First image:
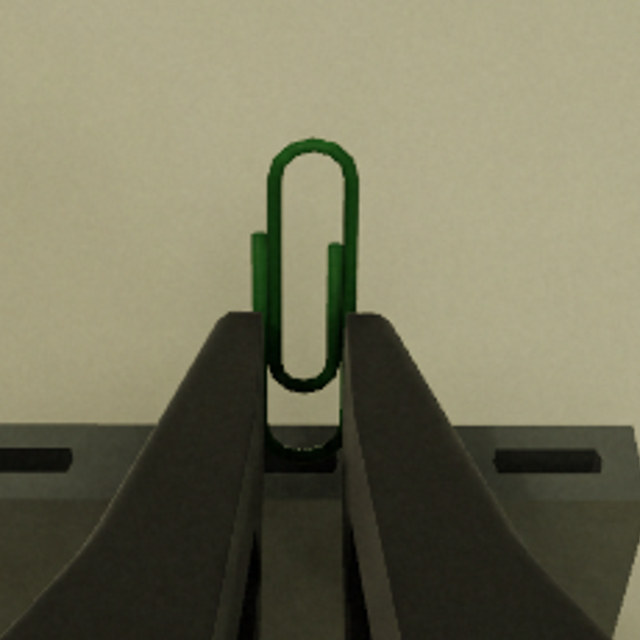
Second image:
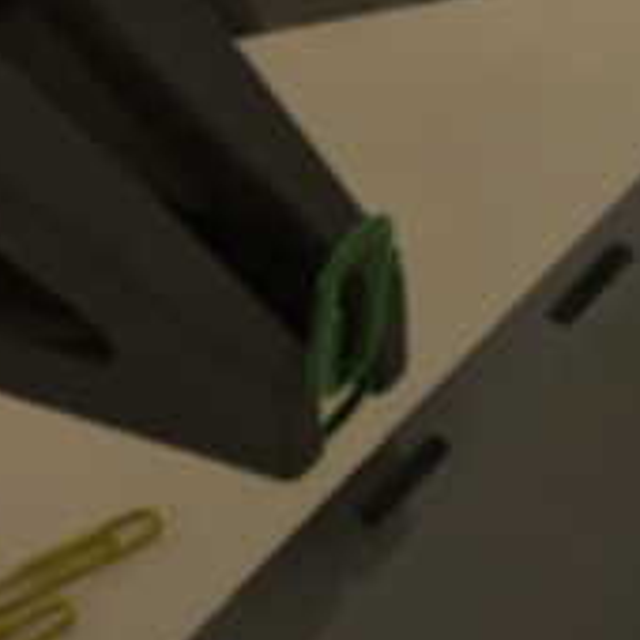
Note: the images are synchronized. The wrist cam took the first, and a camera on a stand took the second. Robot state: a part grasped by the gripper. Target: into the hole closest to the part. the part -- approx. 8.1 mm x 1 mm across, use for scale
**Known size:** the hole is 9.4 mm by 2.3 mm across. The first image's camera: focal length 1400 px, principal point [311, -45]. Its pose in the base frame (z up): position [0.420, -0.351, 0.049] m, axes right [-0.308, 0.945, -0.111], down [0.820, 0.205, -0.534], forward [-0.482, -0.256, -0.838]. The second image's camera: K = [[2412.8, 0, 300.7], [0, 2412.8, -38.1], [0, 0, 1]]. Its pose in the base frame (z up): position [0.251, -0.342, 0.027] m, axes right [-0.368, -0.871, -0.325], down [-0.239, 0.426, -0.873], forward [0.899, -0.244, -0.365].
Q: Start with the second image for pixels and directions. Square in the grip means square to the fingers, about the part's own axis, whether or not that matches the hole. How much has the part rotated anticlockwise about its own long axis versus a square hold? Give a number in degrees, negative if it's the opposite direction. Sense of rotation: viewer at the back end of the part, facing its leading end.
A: 1
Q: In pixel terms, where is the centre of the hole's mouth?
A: [402, 480]
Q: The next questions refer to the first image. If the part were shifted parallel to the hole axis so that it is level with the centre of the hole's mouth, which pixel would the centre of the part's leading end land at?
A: [303, 502]
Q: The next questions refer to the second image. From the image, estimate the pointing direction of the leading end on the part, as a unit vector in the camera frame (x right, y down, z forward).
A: [-0.05, 0.58, 0.81]
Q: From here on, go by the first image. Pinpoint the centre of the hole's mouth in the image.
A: [283, 460]
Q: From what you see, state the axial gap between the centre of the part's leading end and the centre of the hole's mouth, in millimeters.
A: 5.7 mm
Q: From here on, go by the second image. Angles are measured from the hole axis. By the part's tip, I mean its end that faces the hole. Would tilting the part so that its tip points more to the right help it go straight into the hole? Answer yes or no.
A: yes
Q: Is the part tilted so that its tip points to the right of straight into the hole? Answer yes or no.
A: no
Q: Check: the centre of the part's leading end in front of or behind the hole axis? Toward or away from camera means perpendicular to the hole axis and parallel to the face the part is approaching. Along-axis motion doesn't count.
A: behind
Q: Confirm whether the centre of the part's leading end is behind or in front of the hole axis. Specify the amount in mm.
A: behind, 2.1 mm
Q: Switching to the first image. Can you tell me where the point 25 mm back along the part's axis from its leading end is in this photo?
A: [305, 189]
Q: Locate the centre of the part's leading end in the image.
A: [303, 463]
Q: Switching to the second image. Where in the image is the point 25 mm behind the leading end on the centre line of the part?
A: [361, 257]
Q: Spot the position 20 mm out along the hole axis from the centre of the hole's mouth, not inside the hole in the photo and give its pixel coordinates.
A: [360, 308]
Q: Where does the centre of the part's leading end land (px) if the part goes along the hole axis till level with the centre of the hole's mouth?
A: [348, 470]
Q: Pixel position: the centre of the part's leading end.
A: [336, 424]
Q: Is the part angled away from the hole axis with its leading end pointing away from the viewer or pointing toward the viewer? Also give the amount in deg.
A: away, 14 degrees
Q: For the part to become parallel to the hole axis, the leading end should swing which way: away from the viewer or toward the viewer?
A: toward
